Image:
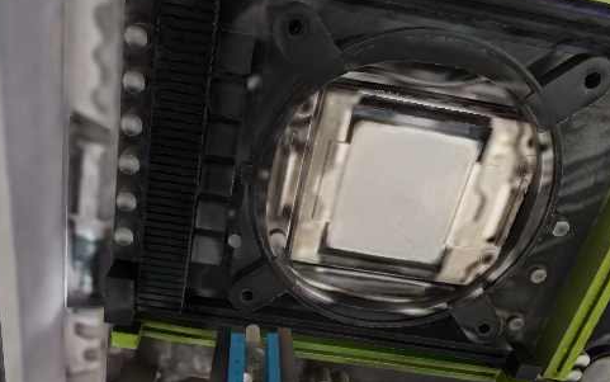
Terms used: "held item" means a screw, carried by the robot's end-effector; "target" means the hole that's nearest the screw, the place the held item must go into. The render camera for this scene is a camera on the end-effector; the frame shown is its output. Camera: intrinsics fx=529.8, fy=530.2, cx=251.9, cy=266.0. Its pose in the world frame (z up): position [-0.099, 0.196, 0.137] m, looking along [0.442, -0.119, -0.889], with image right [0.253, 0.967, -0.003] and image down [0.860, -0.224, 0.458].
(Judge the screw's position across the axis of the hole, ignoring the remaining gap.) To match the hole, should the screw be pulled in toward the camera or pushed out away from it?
Pulled in
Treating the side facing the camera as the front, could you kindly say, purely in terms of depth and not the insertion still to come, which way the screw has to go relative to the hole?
Toward the front
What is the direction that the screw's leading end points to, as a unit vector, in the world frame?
[-0.01, -0.01, -1.00]
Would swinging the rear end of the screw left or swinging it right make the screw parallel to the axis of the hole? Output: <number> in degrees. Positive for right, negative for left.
-1
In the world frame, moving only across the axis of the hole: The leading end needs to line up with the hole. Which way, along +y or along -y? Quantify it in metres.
0.000 m
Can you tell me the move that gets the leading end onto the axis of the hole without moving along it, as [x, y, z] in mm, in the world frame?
[-6.0, -0.2, 0.0]
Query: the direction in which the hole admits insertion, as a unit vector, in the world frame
[0.00, 0.00, -1.00]
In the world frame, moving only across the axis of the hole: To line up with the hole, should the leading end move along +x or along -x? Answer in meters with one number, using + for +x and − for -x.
-0.006
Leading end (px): (252, 329)
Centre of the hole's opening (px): (247, 296)
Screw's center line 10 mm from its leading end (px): (253, 348)
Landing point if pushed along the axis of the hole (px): (252, 311)
